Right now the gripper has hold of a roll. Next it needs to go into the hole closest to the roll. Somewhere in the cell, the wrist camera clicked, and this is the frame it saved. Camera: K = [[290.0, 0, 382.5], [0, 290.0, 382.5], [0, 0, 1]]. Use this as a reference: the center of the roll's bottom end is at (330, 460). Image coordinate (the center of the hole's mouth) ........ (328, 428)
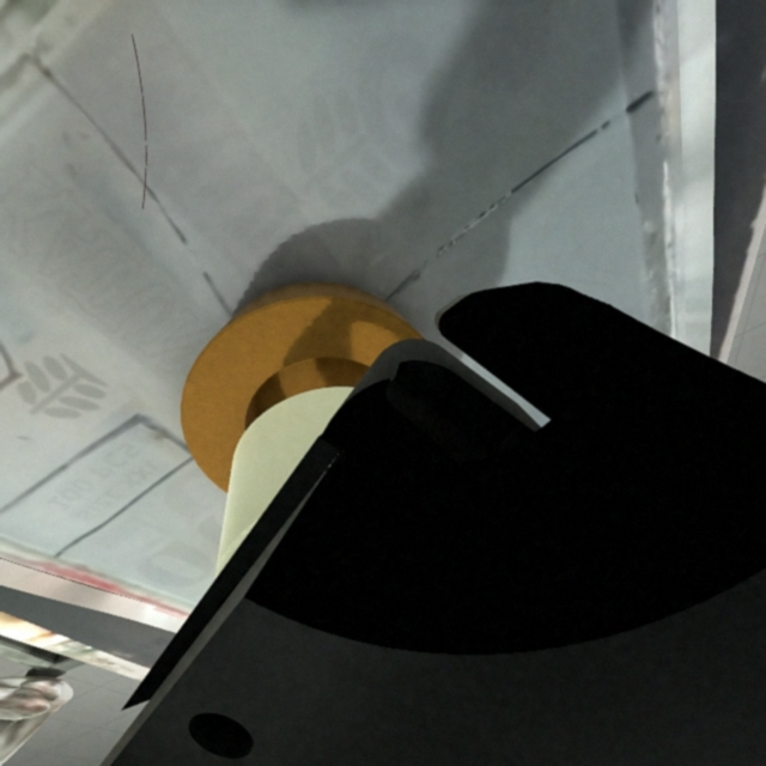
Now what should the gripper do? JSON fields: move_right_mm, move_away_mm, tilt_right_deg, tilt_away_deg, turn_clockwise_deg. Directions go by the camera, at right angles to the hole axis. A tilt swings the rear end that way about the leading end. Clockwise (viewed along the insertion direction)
{"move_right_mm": 0.0, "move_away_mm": -0.1, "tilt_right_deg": -6, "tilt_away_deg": -5, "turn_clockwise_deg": 0}
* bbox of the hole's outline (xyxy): [245, 357, 402, 485]
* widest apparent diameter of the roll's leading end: 183 px
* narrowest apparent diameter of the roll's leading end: 125 px
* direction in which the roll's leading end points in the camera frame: [-0.30, -0.52, 0.80]
